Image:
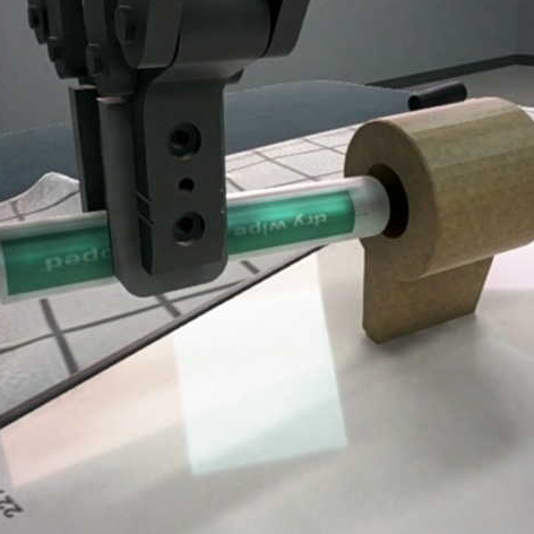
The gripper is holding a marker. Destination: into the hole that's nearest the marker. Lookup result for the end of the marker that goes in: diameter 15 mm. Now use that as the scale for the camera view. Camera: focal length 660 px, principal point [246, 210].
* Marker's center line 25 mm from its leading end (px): [286, 219]
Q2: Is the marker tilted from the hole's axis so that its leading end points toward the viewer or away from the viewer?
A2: Away
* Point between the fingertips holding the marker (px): [151, 231]
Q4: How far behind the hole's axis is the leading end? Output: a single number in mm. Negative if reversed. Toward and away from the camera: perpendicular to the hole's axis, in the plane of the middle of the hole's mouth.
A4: 4
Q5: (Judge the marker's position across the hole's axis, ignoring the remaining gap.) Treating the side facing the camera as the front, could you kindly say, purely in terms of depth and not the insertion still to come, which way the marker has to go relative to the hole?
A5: Toward the front
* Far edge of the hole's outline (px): [366, 205]
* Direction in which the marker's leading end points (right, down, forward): [0.89, -0.13, 0.44]
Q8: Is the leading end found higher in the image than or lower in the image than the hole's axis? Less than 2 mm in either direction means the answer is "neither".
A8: neither
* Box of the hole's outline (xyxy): [364, 163, 408, 239]
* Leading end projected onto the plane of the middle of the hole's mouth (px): [377, 204]
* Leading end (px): [373, 205]
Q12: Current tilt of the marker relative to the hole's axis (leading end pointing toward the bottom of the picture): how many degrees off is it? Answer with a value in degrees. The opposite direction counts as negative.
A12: 4
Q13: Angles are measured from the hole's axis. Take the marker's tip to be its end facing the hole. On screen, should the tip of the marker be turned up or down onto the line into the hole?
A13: up
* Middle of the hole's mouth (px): [385, 201]
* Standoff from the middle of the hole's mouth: 1 mm
